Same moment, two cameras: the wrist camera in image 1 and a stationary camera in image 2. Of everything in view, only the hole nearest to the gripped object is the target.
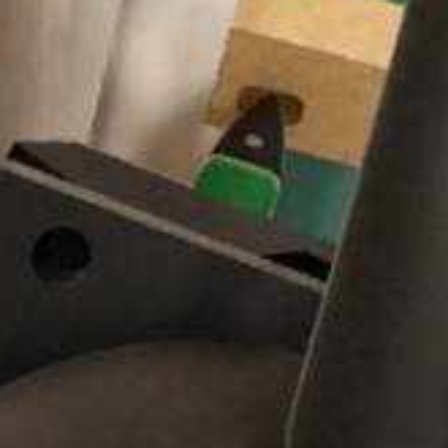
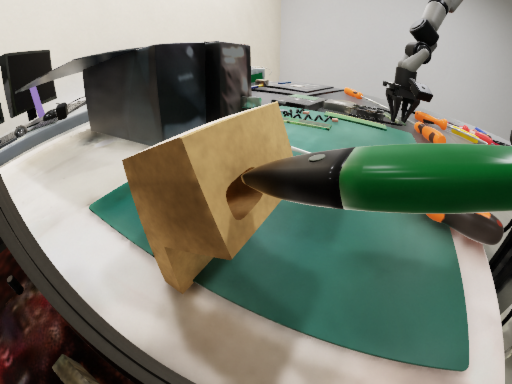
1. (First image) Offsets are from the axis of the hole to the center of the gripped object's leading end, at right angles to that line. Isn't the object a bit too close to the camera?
Yes
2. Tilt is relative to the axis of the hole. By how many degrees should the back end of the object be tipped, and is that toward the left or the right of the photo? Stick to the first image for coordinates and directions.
7.3°, toward the right.
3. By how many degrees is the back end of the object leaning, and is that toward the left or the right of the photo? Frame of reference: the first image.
7.3°, toward the left.
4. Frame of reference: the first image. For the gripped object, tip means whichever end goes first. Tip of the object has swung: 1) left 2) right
2
